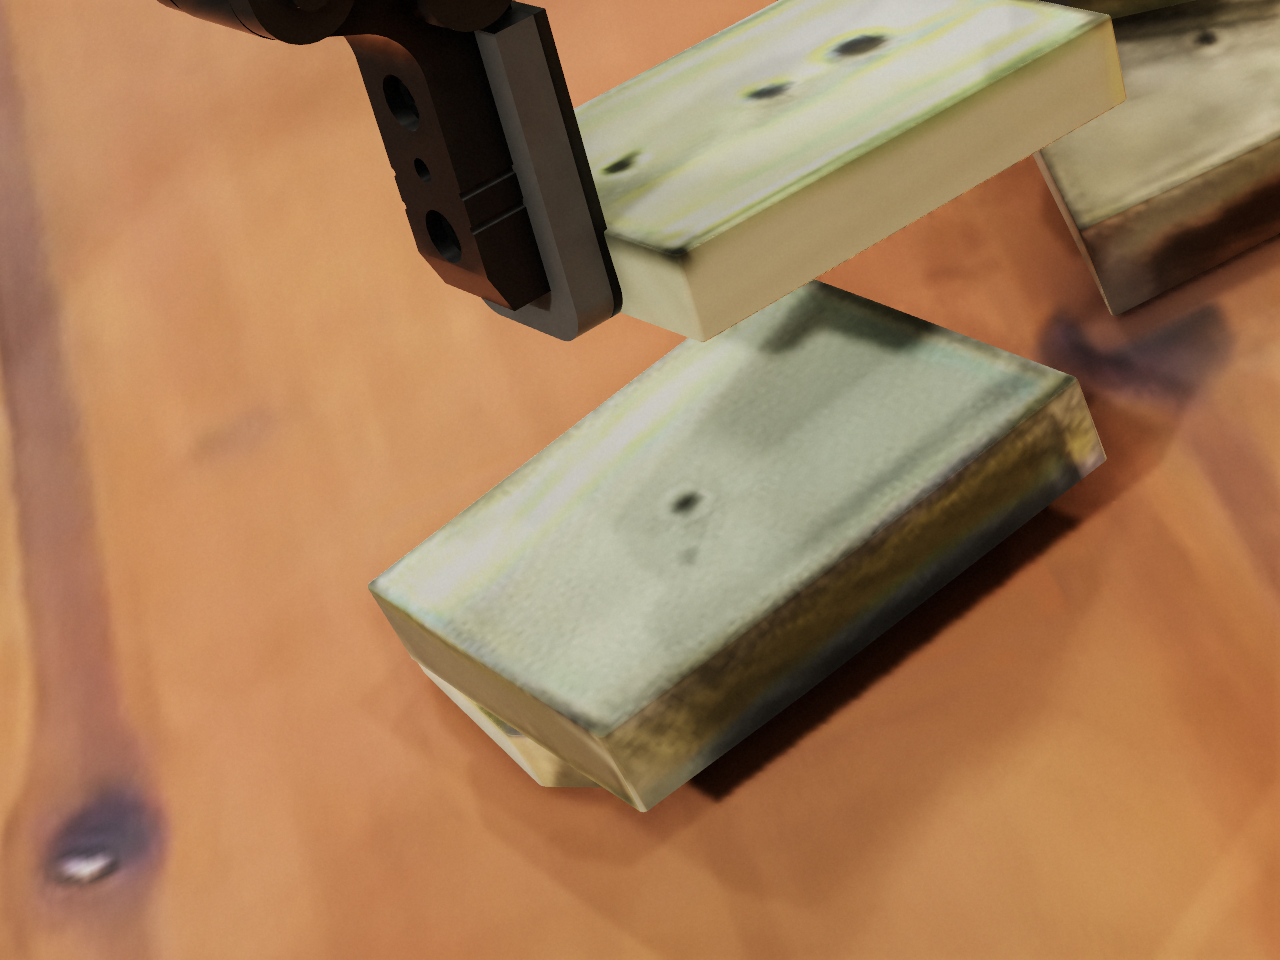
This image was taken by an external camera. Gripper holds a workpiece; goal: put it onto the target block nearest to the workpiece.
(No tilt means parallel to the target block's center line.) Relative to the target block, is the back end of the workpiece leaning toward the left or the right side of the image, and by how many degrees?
Toward the right side, 8 degrees
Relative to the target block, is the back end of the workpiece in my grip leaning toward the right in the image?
Yes
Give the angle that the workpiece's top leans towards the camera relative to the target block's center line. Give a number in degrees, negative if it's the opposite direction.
-12
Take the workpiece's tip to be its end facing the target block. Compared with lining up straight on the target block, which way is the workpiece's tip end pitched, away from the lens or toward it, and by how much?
Toward the lens, 12°
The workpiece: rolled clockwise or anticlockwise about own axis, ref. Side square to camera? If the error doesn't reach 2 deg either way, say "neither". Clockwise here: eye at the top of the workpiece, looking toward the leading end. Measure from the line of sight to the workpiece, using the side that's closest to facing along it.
Anticlockwise
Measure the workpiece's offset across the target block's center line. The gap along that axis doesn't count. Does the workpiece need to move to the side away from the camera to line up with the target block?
No
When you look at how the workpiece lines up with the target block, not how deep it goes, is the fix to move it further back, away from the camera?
No
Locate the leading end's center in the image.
(796, 178)
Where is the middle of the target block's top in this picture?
(711, 483)
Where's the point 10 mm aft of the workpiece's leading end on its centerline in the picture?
(777, 100)
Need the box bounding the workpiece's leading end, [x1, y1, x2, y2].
[468, 39, 1133, 348]
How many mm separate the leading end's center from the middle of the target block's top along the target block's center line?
21.5 mm
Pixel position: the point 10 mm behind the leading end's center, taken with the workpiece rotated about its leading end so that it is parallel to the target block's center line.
(770, 113)
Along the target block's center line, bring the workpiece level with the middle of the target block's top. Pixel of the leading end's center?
(849, 308)
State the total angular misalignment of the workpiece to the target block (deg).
15
